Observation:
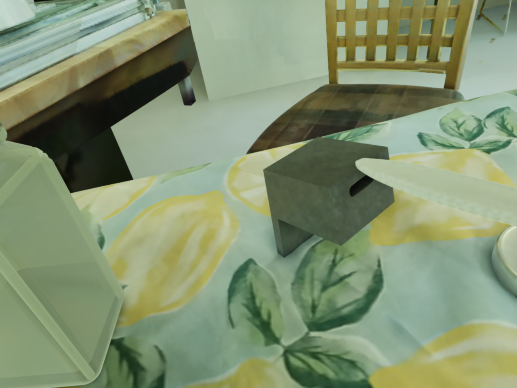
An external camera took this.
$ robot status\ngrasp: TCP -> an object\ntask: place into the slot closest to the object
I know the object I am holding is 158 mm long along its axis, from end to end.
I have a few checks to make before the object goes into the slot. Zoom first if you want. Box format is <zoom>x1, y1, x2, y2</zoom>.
<zoom>280, 60, 480, 260</zoom>
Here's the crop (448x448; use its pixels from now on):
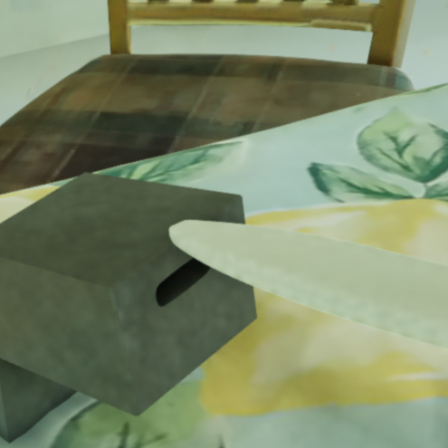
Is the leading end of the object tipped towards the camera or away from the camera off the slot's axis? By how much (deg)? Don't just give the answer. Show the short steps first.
If it were straight, the object would be seen about 52° from end-on
It's seen about 48° from end-on
Its tail end leans 52 - 48 = 4° towards the camera, so its leading end points away from the camera
Answer: Away, 4°
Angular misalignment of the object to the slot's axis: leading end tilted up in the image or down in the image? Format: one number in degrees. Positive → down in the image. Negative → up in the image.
-4
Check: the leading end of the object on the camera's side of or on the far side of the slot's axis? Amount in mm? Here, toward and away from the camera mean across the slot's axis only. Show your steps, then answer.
Leading end at (172, 229), slot at (184, 278)
Gap along the axis ≈ 1.1 mm
Pushed straight in, it lands at (166, 227)
Its miss has a component of 29.8 px towards the camera
Scale that way ≈ 4.13 px/mm
Offset = 29.8 / 4.13 = 7.2 mm
Answer: Camera's side, 7.2 mm
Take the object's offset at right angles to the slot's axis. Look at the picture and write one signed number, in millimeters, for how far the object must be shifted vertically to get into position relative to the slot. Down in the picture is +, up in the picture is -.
+6.7 mm
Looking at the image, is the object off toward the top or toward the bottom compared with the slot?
It's off toward the top of the image.
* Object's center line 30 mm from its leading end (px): (360, 283)
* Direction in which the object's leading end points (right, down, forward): [-0.53, -0.28, 0.80]
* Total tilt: 6°
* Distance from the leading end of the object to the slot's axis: 9.9 mm
